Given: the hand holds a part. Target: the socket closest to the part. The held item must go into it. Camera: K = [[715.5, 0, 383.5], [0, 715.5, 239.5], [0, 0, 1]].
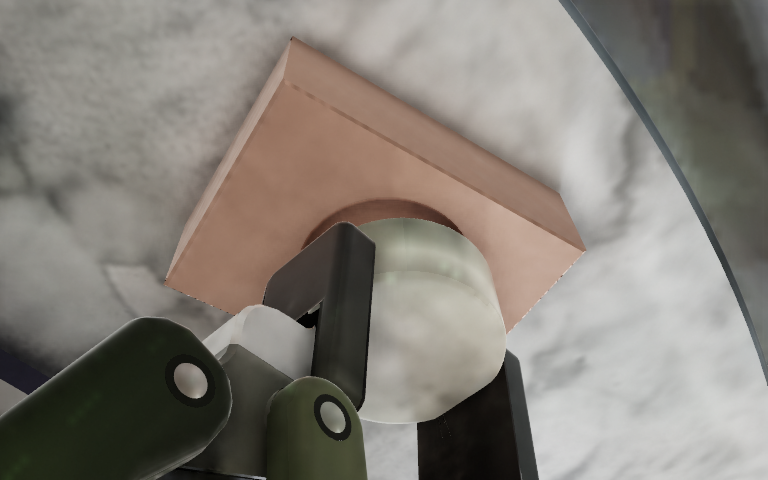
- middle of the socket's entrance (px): (385, 273)
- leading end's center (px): (398, 296)
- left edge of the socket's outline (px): (297, 280)
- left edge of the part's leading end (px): (303, 303)
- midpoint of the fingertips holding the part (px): (397, 315)
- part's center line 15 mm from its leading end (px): (403, 350)
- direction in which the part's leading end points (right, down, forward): [-0.04, -0.57, 0.82]
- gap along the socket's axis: 13.9 mm
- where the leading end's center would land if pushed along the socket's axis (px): (395, 255)
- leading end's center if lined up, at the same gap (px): (387, 315)
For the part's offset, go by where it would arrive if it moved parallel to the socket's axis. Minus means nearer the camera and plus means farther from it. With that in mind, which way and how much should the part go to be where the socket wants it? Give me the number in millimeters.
+4.4 mm
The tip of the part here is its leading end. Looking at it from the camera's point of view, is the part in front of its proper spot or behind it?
front
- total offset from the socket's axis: 5.0 mm
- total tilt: 1 deg
